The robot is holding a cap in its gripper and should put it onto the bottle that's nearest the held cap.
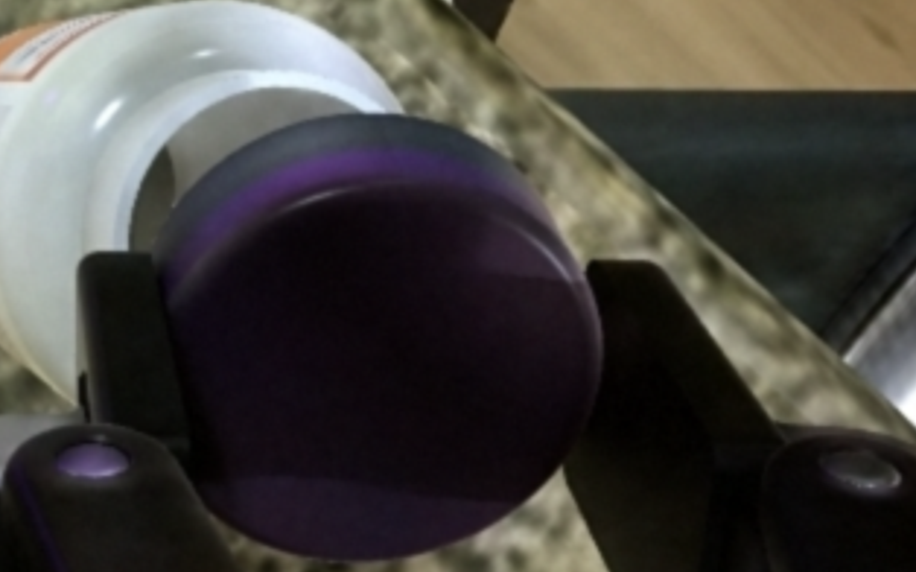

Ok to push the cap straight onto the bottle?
Not yet. Swing the cap's back end 25° toward the top of the picture, pivoting on its leading end. Move the cap 3.7 mm toward the top of the picture and 3.4 mm to the near side. Then slide it straight on.

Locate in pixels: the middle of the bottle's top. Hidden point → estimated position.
[280, 243]

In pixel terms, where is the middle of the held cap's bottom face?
[350, 304]

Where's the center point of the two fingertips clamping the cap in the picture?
[354, 348]

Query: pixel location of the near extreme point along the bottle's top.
[118, 194]

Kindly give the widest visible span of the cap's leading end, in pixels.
433

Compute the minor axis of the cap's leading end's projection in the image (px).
365

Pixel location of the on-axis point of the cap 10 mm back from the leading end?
[369, 363]

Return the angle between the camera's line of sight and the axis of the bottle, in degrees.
19

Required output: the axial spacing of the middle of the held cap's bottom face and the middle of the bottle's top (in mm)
13.6

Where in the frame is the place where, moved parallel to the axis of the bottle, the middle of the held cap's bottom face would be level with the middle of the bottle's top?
[302, 289]

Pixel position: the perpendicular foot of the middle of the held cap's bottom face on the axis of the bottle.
[327, 255]
